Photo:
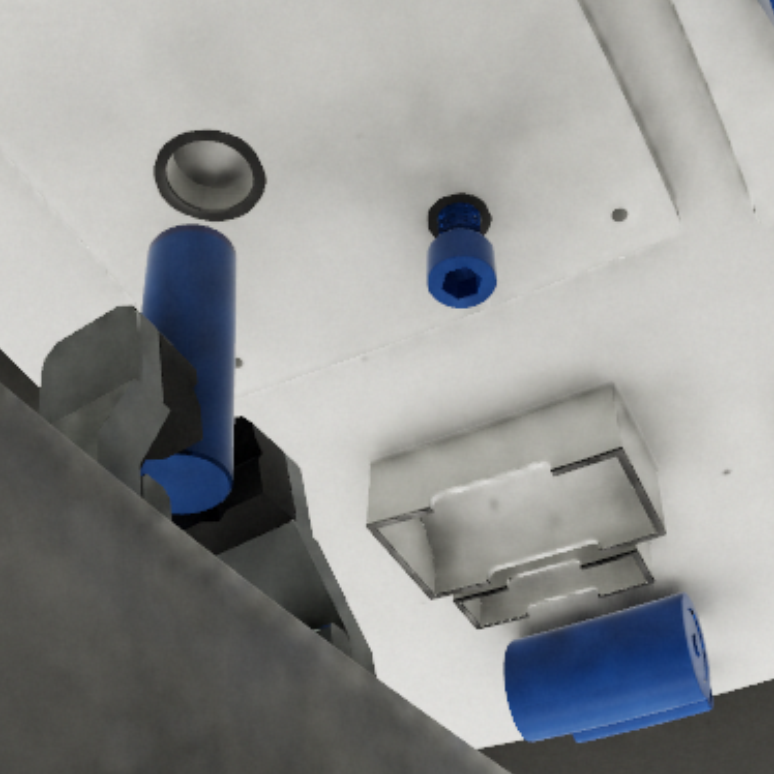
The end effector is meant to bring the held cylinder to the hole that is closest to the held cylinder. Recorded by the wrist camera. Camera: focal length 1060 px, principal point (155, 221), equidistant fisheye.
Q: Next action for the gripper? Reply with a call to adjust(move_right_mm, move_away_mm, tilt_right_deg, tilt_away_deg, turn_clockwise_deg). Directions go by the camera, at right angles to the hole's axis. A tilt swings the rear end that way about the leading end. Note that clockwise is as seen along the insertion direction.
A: adjust(-0.3, -1.8, -7, 0, 0)
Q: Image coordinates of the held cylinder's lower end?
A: (192, 256)
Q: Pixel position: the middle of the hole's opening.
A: (209, 177)
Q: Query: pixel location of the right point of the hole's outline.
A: (252, 187)
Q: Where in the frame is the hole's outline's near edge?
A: (217, 142)
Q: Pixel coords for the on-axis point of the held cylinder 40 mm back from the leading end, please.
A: (184, 431)
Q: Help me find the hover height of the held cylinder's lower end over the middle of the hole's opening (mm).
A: 22 mm
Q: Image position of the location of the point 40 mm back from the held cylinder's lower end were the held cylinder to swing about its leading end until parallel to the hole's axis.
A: (150, 426)
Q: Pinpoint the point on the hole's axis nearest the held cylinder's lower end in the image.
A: (191, 248)
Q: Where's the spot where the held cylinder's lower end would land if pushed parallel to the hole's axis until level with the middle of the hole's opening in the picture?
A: (209, 185)
